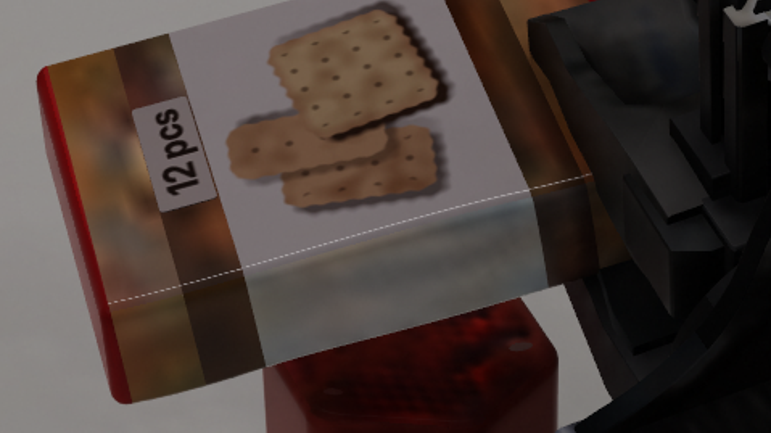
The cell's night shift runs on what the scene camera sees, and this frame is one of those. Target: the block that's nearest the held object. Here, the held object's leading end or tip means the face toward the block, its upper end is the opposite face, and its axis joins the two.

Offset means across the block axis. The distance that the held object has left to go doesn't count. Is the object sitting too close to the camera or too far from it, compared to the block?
Too close
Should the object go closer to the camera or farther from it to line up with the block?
Farther
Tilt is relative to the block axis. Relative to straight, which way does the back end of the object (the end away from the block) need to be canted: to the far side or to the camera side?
Far side
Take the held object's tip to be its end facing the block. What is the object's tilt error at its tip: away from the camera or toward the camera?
The tip is off by 10° away from the camera.
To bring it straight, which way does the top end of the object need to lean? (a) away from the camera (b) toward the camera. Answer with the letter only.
a
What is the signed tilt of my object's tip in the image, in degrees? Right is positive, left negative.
4°
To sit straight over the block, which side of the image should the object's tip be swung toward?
Left
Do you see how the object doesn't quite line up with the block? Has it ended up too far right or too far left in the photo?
It's ended up too far left.
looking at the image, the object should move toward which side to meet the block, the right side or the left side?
the right side
